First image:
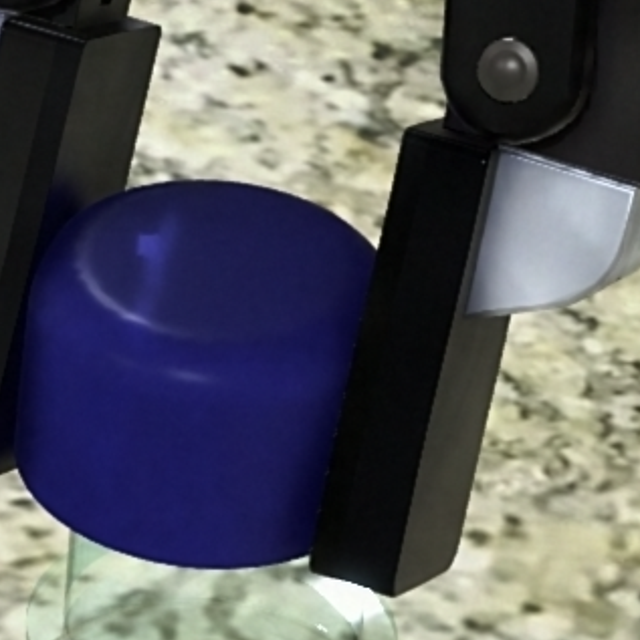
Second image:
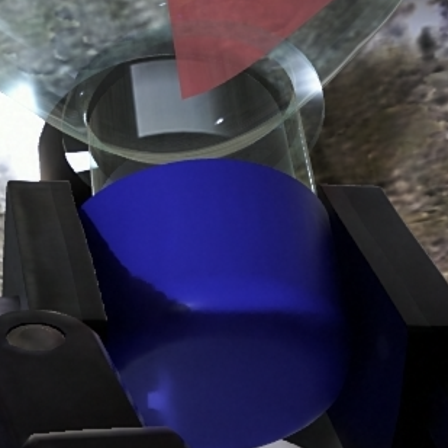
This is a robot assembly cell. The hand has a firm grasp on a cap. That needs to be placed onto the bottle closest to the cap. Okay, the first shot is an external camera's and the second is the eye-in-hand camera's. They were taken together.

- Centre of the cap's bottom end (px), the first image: (201, 460)
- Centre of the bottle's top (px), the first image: (224, 494)
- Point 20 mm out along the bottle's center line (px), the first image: (242, 295)
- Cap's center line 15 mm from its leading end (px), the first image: (215, 312)
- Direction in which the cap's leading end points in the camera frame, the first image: [-0.08, 0.82, 0.57]
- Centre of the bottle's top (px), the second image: (204, 210)
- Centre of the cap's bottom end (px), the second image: (191, 249)
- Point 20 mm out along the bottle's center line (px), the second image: (225, 349)
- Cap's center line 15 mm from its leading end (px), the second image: (207, 356)
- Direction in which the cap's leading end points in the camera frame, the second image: [0.00, -0.77, 0.64]
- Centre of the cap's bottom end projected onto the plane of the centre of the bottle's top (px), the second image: (188, 222)
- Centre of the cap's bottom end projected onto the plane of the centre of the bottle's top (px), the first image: (197, 502)
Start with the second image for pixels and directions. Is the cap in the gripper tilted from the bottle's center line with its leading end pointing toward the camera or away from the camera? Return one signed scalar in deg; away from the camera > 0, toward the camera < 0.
-1
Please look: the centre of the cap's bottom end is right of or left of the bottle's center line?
Left
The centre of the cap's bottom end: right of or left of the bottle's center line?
Left
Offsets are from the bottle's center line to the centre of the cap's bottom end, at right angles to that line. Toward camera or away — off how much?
1.7 mm away from the camera.
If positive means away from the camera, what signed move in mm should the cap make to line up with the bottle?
-1.7 mm
